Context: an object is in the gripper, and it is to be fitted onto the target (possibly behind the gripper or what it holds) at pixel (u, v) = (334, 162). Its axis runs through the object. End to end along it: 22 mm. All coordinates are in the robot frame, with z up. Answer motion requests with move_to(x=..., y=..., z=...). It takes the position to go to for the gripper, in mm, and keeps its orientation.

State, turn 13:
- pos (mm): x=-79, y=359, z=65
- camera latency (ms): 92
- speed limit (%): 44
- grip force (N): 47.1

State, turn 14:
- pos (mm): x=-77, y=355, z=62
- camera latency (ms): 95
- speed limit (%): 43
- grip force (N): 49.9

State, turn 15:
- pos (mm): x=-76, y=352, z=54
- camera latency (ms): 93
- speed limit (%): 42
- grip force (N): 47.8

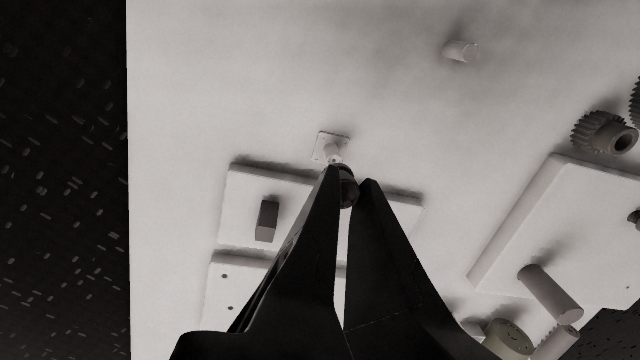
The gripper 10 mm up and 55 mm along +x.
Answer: move_to(x=-21, y=352, z=64)

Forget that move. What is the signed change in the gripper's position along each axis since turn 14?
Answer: x=1, y=-3, z=-8

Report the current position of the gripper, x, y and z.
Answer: x=-76, y=352, z=54

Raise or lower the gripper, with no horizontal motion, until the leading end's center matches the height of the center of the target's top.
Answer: move_to(x=-76, y=352, z=33)
